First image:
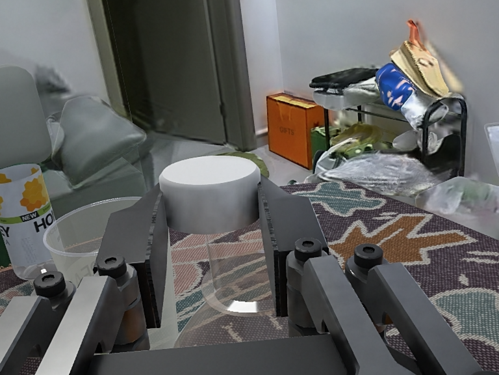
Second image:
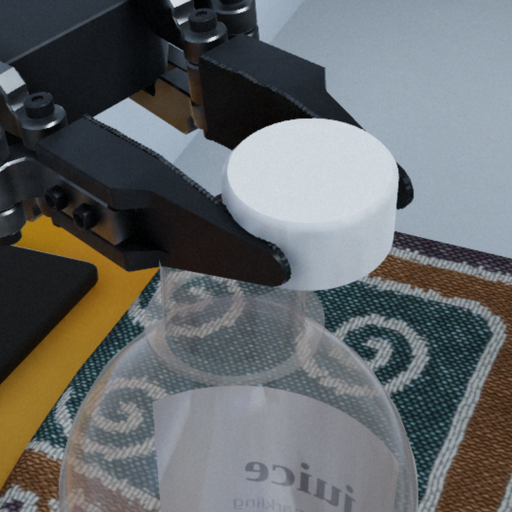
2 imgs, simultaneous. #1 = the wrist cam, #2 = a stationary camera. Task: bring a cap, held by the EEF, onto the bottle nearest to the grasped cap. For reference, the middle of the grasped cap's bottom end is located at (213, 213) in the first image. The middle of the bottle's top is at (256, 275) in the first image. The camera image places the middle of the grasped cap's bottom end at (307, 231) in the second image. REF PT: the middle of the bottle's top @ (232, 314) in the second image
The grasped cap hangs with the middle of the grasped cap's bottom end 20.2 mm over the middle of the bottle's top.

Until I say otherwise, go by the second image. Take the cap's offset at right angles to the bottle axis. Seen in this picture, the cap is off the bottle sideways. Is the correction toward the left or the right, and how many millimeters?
Toward the left, 14.7 mm

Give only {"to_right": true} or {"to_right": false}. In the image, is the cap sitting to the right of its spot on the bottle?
{"to_right": true}

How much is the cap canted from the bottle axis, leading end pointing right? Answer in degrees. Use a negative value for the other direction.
+1

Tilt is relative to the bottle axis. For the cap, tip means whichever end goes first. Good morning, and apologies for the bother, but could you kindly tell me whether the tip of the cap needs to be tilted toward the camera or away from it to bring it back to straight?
Toward

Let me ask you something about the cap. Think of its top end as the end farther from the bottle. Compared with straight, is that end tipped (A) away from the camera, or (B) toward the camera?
B

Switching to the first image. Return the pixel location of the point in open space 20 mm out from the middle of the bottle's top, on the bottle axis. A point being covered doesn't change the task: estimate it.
(249, 221)

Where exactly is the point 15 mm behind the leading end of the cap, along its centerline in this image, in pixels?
(209, 170)

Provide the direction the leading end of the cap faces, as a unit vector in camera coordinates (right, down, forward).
[0.05, 0.94, 0.34]

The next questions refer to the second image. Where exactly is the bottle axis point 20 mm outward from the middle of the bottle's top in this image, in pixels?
(231, 236)

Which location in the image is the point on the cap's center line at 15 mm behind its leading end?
(309, 170)

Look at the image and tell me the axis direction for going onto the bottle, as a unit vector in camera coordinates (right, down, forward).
[0.08, 0.73, 0.68]

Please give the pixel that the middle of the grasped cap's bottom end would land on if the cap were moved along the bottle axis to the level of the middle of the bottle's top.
(305, 310)

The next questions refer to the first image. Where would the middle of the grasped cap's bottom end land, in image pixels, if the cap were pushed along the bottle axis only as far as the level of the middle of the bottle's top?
(221, 266)
